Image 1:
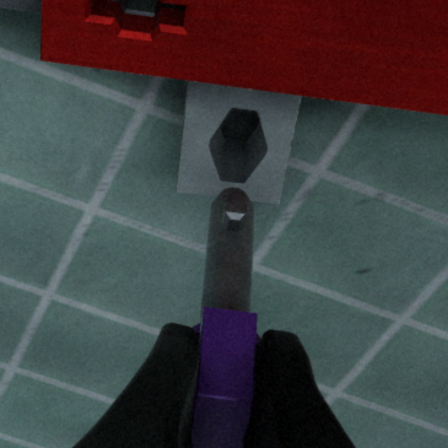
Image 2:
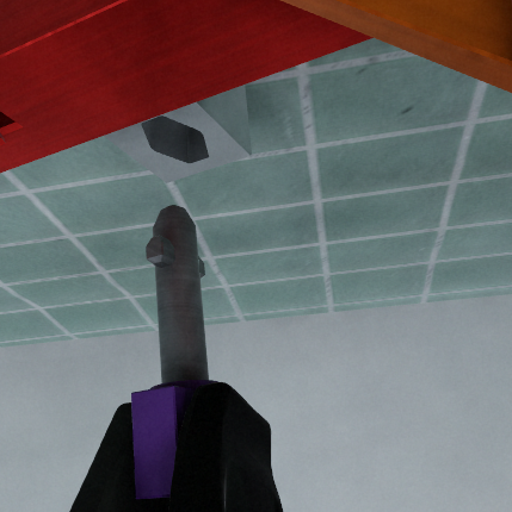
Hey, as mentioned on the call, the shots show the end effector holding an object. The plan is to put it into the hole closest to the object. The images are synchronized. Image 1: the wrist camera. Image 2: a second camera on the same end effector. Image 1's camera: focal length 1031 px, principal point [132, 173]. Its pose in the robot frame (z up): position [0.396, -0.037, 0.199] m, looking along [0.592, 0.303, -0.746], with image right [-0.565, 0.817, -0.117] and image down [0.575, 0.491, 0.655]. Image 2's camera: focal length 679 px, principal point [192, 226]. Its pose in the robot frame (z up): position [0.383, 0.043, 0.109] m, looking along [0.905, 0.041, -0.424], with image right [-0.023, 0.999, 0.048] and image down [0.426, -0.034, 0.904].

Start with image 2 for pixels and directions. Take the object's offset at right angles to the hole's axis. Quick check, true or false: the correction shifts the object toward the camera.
False
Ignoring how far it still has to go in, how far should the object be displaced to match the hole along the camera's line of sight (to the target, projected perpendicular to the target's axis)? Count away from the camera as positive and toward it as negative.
+2 mm
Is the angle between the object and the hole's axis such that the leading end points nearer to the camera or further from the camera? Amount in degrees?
nearer, 3 degrees
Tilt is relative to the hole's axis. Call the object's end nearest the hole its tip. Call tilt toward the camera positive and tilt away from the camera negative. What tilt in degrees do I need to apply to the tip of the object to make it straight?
-3°
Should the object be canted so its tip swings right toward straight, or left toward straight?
Right
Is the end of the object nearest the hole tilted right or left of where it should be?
left
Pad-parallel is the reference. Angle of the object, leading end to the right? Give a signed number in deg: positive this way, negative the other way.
0
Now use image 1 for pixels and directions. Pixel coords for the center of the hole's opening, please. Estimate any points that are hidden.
[238, 146]
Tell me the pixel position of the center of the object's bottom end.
[233, 192]
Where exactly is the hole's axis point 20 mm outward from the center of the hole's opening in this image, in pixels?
[234, 210]
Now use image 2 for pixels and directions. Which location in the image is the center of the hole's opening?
[176, 141]
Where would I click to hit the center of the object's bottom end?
[172, 206]
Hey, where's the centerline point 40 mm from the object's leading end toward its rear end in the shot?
[186, 400]
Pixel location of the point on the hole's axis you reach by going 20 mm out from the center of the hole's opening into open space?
[180, 222]
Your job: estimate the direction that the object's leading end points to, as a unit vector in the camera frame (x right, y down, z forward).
[-0.08, -0.92, 0.38]
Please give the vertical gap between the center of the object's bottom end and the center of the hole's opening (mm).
17 mm
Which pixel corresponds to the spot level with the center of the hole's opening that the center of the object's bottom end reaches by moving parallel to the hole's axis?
[169, 137]
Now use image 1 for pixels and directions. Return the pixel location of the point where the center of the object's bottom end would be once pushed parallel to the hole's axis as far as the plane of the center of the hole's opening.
[237, 139]
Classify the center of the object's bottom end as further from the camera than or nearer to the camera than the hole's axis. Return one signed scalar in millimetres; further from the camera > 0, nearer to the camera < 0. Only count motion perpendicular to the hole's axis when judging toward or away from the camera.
-2
